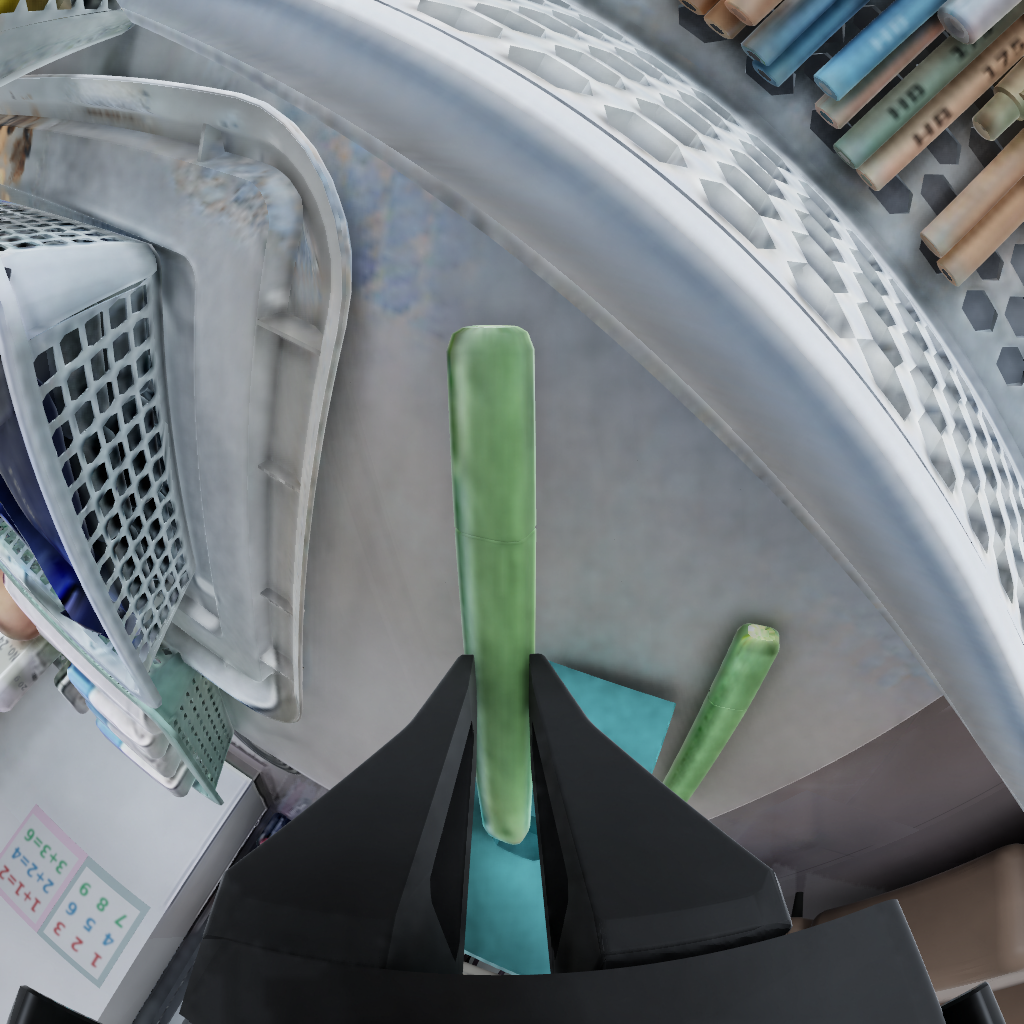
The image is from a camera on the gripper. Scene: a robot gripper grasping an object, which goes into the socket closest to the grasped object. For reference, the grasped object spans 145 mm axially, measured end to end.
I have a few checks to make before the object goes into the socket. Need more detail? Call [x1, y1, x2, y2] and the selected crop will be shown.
[430, 700, 620, 890]
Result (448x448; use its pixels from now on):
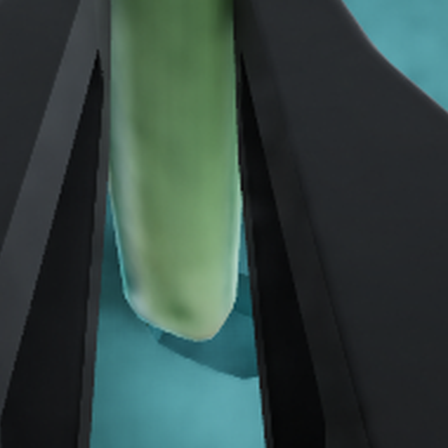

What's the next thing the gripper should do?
Tilt the object's back end 12° toward the viewer, pivoting on its leading end. Move the object 0.0055 m to the right. Then guide it straight in.
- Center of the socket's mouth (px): [222, 318]
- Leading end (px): [181, 311]
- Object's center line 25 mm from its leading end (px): [176, 209]
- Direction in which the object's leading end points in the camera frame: [0.01, 0.91, 0.41]
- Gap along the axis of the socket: 0.0033 m
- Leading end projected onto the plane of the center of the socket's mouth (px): [181, 319]
